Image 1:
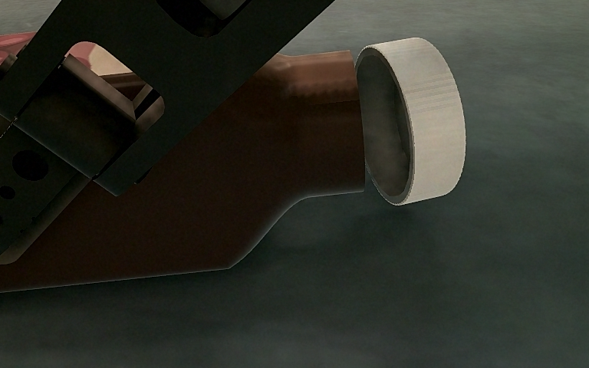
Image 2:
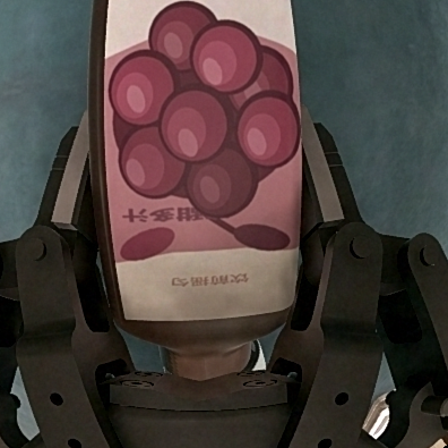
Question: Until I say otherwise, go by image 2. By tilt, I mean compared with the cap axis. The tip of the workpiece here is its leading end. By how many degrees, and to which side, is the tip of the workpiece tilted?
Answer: 13.6° to the left
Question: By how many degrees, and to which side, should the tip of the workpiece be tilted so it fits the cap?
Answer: 13.6° to the right
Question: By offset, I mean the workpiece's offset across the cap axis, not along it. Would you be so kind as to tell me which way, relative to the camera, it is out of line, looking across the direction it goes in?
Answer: Toward the camera
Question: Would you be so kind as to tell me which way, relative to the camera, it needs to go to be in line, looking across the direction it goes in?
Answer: Away from the camera
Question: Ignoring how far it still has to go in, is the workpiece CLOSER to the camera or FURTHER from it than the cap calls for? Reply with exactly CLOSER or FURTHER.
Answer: CLOSER
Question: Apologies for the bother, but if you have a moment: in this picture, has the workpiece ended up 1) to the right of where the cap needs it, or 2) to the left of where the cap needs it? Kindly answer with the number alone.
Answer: 2
